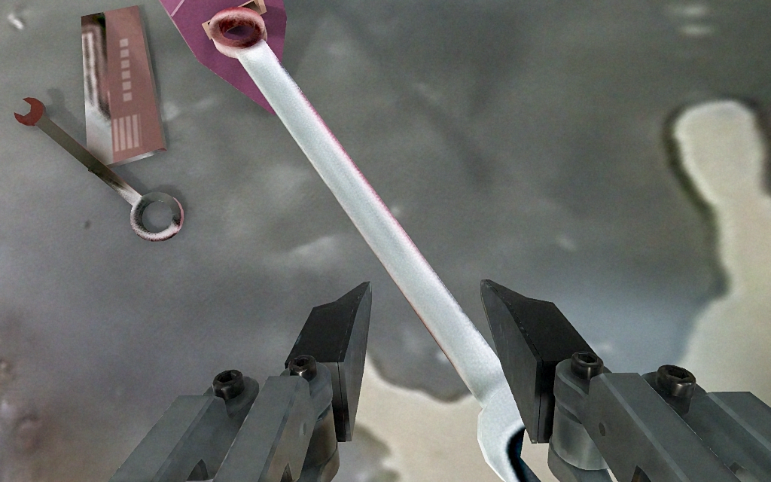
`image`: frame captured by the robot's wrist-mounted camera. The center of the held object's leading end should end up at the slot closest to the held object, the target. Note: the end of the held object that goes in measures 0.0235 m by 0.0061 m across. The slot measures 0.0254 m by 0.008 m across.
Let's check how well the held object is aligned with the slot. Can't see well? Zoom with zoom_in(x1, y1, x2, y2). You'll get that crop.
zoom_in(150, 0, 370, 220)
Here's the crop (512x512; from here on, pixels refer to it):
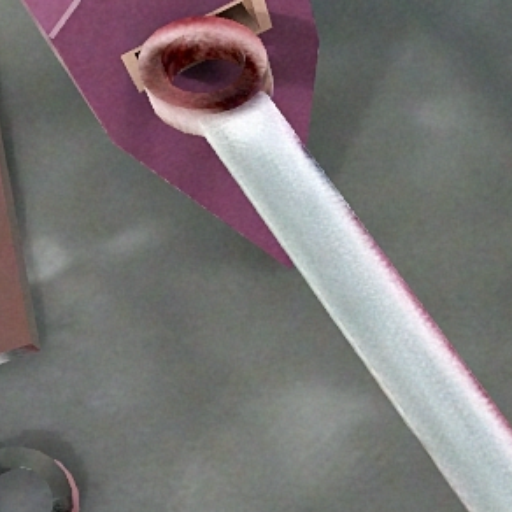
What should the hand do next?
Tilt the held object's back end 6 degrees away from the camera, pivoting on its leading end. Roll it 5 degrees counterclockwise, as seen from its back end. Shift the held object 3 mm right and 5 mm away from the camera. Then guide it straight in.
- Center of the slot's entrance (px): [199, 40]
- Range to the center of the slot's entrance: 21.7 cm
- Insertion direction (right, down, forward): [-0.56, -0.82, 0.14]
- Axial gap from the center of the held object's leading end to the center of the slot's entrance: 2 mm
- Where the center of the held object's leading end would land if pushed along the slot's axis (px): [174, 29]
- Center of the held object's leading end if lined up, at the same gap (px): [203, 46]
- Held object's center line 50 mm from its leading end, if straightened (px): [314, 233]
